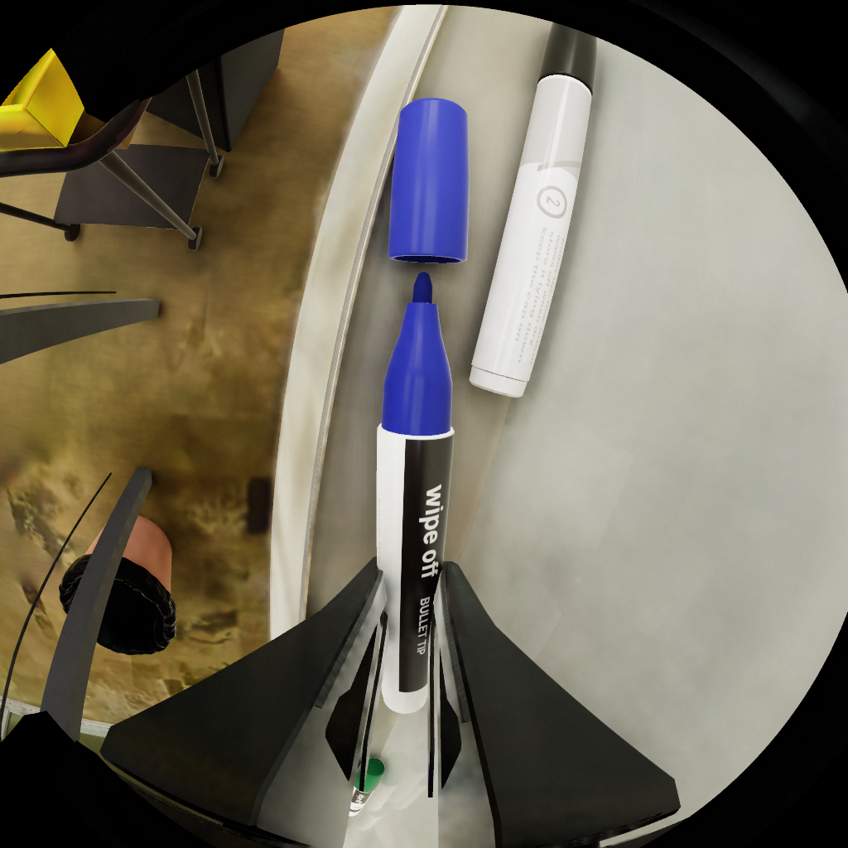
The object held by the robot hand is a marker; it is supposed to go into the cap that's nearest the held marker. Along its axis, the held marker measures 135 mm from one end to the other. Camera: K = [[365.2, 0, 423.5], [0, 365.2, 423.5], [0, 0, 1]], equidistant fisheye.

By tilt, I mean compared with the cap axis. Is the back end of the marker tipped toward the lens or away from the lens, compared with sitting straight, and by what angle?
Toward the lens, 7°

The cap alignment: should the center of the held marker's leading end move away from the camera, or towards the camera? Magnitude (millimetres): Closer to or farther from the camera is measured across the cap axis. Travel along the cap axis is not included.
Can't tell exactly from this view: somewhere between 1.0 mm away and 12.0 mm away. A closer look or another angle would help.

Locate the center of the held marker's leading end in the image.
(423, 270)

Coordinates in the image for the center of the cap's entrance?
(427, 259)

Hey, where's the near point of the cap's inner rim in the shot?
(427, 255)

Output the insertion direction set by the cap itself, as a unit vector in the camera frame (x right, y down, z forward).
[0.04, -0.94, -0.35]

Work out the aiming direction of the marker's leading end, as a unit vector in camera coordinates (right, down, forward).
[0.05, -0.97, -0.23]

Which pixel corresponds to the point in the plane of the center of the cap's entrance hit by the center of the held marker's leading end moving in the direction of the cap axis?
(424, 256)
